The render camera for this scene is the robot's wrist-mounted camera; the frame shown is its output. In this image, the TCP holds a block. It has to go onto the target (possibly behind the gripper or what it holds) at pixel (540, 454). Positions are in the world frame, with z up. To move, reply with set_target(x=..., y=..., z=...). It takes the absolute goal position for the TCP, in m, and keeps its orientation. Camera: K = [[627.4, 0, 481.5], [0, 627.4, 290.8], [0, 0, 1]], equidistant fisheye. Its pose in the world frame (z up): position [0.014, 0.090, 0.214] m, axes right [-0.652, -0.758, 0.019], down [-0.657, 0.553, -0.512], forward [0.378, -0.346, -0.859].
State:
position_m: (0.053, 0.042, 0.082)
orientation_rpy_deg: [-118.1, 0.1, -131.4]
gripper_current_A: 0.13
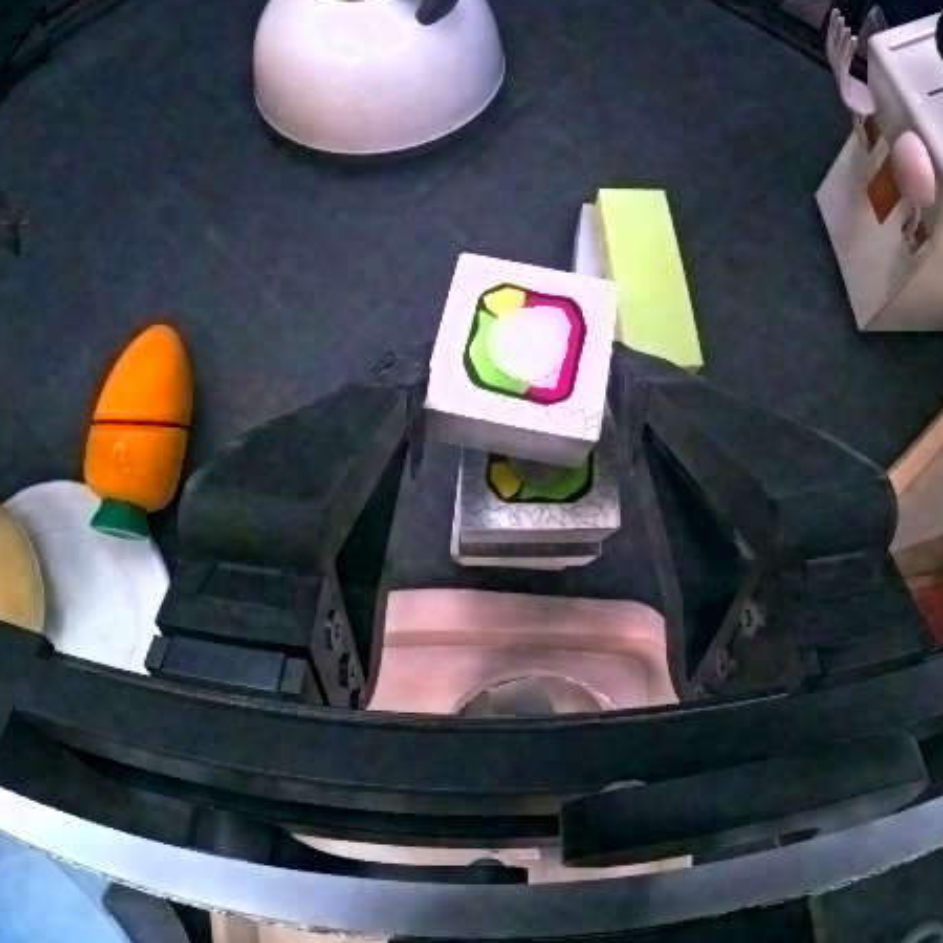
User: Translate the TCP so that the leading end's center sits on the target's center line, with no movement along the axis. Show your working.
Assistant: Now at (0.053, 0.042, 0.082)
Move by (-0.017, 0.007, 0.000)
x: 0.053 - 0.017 = 0.036
y: 0.042 + 0.007 = 0.049
z: 0.082 + 0.000 = 0.082
Answer: set_target(x=0.036, y=0.049, z=0.082)
